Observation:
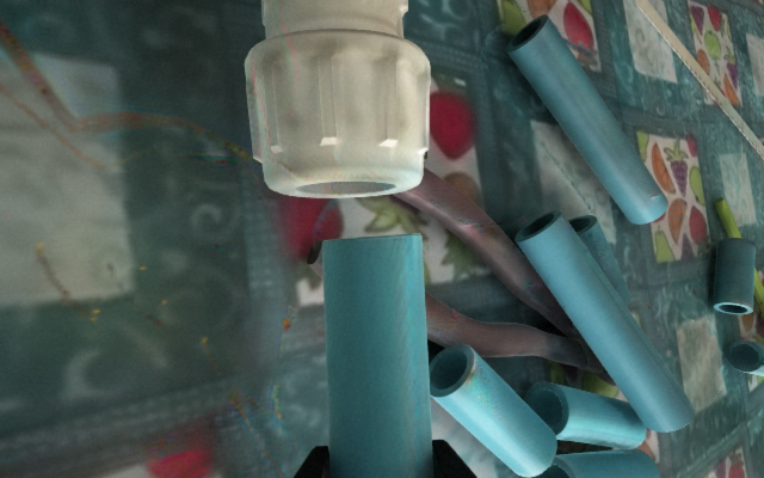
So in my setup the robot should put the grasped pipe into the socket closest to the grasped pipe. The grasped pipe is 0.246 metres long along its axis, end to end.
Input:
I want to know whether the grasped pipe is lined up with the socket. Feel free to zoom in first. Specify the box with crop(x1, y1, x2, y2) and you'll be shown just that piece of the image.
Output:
crop(140, 38, 580, 478)
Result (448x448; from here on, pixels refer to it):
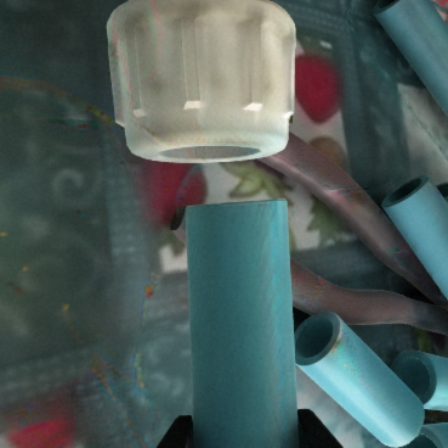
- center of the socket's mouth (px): [209, 153]
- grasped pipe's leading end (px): [236, 200]
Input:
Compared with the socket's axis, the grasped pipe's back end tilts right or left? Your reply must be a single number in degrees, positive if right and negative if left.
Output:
0
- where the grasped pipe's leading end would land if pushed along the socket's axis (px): [233, 147]
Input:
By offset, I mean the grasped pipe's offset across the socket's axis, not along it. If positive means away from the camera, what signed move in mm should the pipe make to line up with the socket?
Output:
+7 mm
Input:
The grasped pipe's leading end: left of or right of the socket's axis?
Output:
right
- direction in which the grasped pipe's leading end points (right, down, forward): [-0.04, -1.00, 0.05]
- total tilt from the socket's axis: 1°
